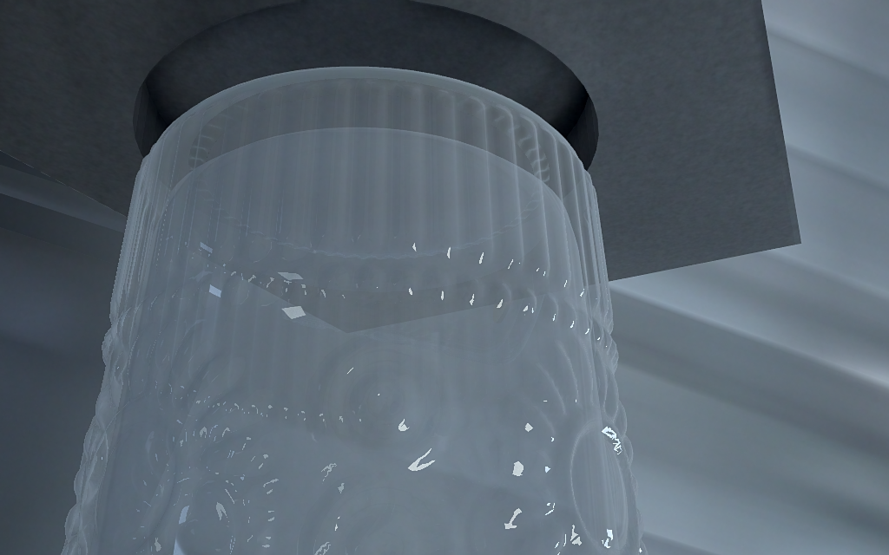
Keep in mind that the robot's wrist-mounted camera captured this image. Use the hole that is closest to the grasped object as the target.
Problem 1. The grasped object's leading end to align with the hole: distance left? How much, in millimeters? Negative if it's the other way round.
0.2
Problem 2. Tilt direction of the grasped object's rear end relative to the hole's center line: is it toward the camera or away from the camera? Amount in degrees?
1° away
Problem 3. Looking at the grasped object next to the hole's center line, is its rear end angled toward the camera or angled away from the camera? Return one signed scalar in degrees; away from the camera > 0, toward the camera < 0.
1
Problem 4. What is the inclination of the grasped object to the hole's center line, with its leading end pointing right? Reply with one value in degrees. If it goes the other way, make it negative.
1
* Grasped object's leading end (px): [372, 186]
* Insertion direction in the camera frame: [-0.03, -0.92, 0.40]
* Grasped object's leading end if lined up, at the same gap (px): [371, 176]
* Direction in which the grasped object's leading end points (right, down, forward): [-0.01, -0.92, 0.39]
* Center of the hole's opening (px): [371, 158]
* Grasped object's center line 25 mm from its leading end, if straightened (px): [370, 329]
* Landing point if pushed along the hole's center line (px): [372, 168]
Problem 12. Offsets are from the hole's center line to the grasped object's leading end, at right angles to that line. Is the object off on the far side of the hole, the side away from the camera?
Yes
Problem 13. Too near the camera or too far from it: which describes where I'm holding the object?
Too far from it.
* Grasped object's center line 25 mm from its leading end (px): [368, 330]
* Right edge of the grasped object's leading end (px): [570, 193]
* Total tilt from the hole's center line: 1°
